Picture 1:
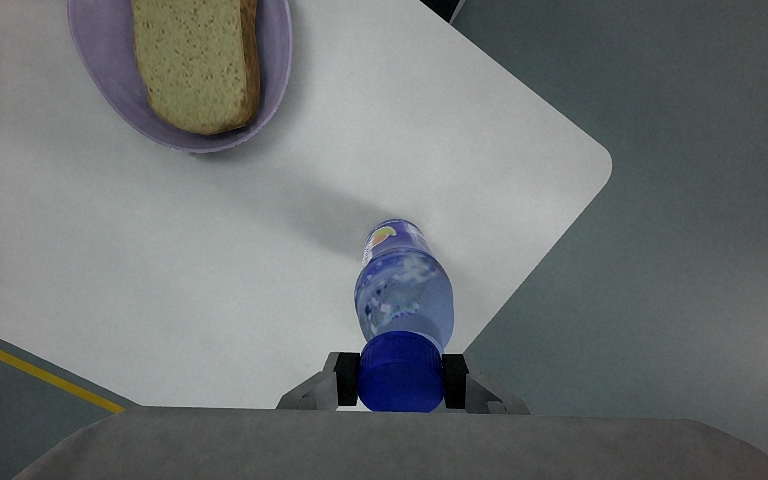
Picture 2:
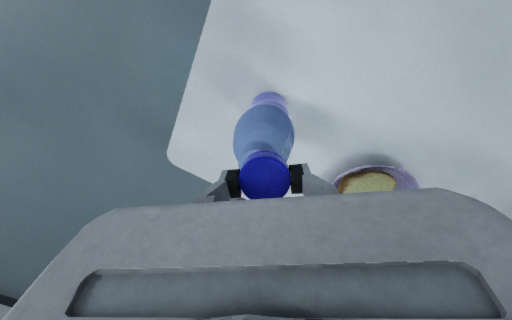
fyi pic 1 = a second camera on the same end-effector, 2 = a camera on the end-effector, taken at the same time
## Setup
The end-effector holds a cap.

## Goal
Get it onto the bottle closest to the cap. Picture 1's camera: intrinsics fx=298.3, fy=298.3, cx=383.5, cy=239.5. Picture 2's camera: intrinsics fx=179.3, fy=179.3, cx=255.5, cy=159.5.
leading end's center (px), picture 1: (400, 361)
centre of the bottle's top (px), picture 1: (412, 360)
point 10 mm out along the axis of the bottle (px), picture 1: (414, 373)
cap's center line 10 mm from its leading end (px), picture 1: (400, 378)
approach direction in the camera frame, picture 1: [0.00, -0.27, 0.96]
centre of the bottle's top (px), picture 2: (257, 167)
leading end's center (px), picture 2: (264, 172)
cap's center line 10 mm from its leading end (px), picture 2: (264, 177)
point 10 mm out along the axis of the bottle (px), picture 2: (256, 173)
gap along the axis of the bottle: 4.3 mm
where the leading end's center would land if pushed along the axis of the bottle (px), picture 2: (265, 170)
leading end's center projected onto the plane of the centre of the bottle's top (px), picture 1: (400, 355)
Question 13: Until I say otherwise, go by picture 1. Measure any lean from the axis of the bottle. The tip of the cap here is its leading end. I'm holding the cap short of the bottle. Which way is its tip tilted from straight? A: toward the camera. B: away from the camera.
A
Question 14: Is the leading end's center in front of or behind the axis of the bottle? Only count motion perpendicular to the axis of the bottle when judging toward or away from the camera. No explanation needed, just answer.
in front
